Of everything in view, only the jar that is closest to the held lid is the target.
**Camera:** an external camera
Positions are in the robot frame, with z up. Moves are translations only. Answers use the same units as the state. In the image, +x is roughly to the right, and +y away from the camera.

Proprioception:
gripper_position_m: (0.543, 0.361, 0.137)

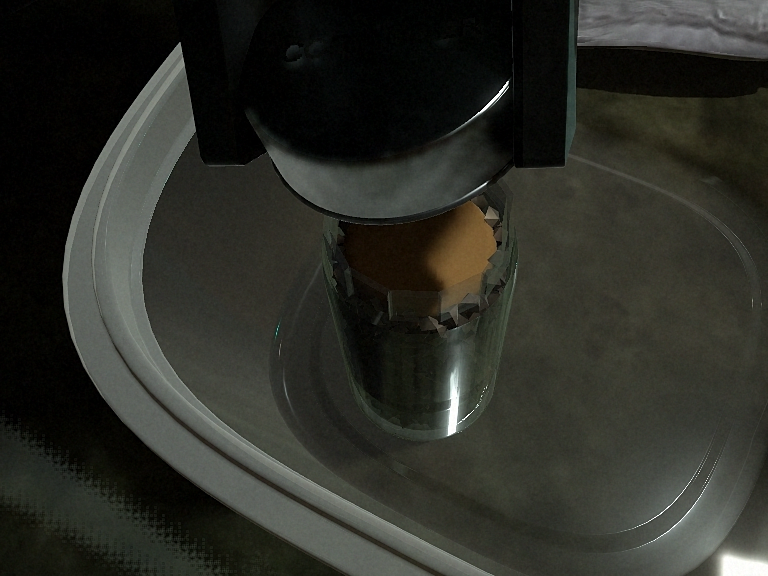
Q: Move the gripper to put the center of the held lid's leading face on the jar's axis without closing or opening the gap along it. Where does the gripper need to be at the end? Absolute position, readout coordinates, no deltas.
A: (0.545, 0.363, 0.137)
